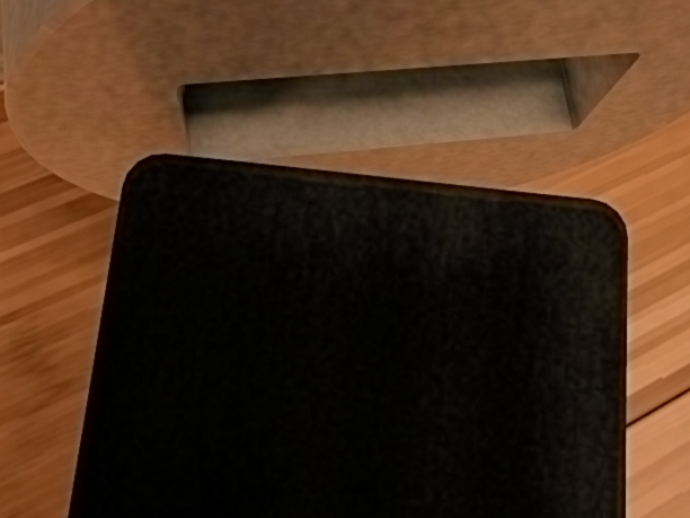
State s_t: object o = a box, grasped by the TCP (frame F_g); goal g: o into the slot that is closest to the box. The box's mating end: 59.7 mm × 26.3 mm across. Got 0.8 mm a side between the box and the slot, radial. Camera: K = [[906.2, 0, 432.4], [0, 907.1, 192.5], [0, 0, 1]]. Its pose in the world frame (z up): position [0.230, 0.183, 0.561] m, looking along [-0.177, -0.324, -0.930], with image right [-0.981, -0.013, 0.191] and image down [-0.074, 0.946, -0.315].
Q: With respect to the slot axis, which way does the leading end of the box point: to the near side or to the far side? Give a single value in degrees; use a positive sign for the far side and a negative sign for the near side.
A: -0.9

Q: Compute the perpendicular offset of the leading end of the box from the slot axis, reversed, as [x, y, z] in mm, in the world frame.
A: [-6.8, -1.3, -4.2]

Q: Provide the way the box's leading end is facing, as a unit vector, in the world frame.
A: [-0.04, -1.00, 0.06]

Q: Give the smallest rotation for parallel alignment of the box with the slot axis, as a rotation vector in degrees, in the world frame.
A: [4, 1, 13]

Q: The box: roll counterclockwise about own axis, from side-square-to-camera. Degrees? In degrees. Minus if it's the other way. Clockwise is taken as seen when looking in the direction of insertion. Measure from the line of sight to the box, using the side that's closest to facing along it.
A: -1.6

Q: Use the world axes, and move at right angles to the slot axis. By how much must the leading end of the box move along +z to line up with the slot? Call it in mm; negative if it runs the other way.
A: -4.2

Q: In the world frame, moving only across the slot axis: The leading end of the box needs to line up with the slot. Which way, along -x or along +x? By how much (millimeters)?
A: -x, 6.8 mm

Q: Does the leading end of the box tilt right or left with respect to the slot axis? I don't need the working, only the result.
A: right

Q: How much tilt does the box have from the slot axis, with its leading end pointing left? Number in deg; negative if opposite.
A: -13.3

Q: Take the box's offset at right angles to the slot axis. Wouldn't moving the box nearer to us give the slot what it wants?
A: No

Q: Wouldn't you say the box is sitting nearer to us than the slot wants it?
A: Yes

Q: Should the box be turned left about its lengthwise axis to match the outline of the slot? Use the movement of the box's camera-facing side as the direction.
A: no

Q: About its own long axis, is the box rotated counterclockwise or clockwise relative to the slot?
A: counterclockwise

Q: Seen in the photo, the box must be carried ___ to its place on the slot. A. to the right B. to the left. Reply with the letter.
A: A

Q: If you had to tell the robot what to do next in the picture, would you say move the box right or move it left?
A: I'd say move it right.
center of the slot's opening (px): (406, 111)
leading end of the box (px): (376, 197)
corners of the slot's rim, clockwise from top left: (174, 84), (644, 51), (574, 130), (189, 165)
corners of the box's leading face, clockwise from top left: (135, 145), (616, 191), (563, 238), (172, 202)
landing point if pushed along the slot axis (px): (361, 102)
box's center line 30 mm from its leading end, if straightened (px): (412, 431)
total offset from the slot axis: 8.1 mm
